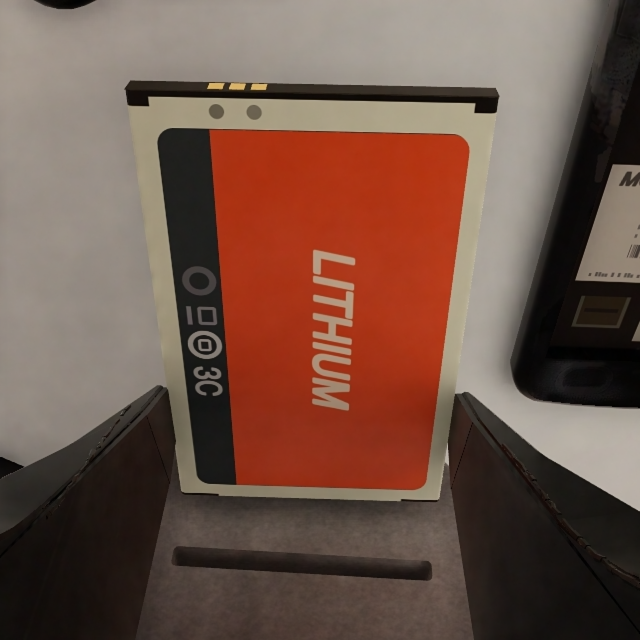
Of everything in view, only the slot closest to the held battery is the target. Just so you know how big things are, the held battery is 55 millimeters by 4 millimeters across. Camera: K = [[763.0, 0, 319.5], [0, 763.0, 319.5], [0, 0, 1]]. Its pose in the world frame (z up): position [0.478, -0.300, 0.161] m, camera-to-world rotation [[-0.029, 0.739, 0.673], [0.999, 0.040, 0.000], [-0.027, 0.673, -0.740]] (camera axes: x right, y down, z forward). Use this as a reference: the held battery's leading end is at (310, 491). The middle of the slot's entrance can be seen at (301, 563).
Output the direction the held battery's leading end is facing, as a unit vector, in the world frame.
[0.99, 0.02, 0.12]
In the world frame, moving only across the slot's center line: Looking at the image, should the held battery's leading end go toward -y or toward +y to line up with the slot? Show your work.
Move to the right ≈ -1.3 mm, along [0.00, 1.00, -0.01]
Move further from the camera ≈ -10.5 mm, along [0.00, -0.01, -1.00]
y: -1.3 × 1.0 + -10.5 × -0.01 = -1.2 mm
So: -y
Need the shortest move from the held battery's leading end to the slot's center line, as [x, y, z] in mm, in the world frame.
[0.0, -1.1, 10.5]
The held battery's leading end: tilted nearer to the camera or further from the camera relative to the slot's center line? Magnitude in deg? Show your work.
If it were straight, the held battery would be seen about 35° from end-on
It's seen about 42° from end-on
Its tail end leans 42 - 35 = 7° further from the camera, so its leading end points nearer to the camera
So: 7° nearer
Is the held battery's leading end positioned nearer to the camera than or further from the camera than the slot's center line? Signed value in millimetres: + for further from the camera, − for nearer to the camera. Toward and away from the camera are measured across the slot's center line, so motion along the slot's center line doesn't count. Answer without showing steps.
+10.5
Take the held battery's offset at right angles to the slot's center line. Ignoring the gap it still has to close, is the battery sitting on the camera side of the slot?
No
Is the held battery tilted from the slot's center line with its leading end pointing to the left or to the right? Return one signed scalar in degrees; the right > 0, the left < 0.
+1
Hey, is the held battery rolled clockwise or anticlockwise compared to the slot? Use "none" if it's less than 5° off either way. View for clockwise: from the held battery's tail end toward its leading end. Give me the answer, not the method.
none
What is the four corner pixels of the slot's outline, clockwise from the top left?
(174, 545), (431, 561), (432, 581), (170, 565)
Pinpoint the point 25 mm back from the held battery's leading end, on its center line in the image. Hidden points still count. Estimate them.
(310, 403)
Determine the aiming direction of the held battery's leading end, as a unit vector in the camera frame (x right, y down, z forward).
[-0.01, 0.81, 0.58]
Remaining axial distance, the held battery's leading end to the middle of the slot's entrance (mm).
11.3 mm
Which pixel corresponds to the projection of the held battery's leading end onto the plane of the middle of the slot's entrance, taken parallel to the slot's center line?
(308, 520)
